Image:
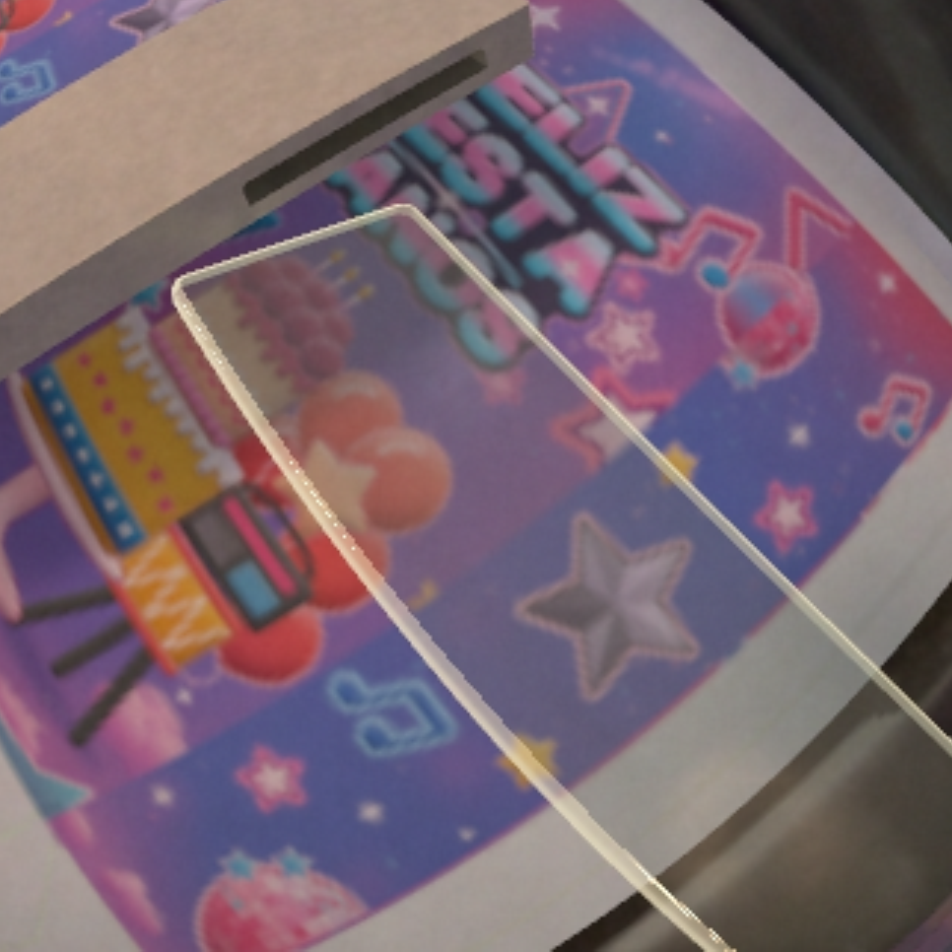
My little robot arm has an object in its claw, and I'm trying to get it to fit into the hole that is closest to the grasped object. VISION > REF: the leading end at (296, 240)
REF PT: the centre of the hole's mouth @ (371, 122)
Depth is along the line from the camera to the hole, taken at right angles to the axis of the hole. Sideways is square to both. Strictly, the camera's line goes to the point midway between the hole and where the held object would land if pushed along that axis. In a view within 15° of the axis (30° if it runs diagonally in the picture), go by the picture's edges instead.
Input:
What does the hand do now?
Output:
Swing the object's back end 8° towards the camera, pivoting on its leading end. Turn it 23° counterclockwise, as seen from its back end. Shift the object 16.7 mm right and 3.3 mm towards the camera. Then slide it straight in.
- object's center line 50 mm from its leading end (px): (576, 566)
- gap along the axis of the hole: 3.2 mm
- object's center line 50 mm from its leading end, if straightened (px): (563, 566)
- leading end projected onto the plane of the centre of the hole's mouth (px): (285, 226)
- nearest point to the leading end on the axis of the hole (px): (384, 134)
